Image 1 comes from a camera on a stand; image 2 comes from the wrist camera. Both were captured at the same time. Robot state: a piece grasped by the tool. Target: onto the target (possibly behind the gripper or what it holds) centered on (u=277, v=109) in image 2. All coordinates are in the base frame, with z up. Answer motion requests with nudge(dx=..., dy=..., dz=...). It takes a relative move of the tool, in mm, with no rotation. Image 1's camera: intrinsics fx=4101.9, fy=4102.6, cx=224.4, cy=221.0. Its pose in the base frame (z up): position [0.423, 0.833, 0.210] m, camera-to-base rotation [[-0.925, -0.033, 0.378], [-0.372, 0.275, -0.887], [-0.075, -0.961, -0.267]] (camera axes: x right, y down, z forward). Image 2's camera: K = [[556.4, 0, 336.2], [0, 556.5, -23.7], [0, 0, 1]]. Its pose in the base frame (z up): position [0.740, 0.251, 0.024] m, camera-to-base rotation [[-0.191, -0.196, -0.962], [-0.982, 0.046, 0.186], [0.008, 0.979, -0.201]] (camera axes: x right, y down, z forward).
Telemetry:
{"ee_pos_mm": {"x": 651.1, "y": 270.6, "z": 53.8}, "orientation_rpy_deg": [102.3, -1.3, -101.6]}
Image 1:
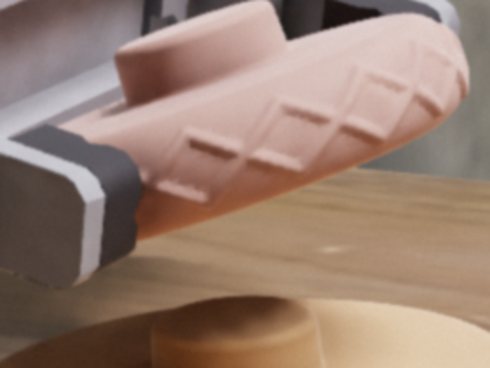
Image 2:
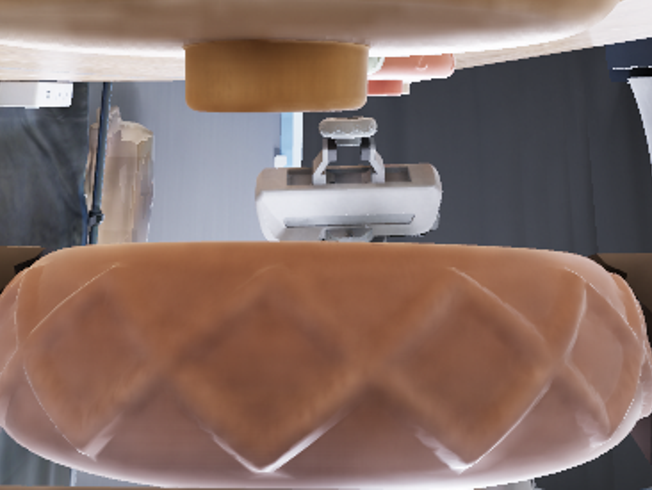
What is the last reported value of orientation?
[102.3, -1.3, -101.6]
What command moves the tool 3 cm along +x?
nudge(dx=30.0, dy=0.0, dz=0.0)
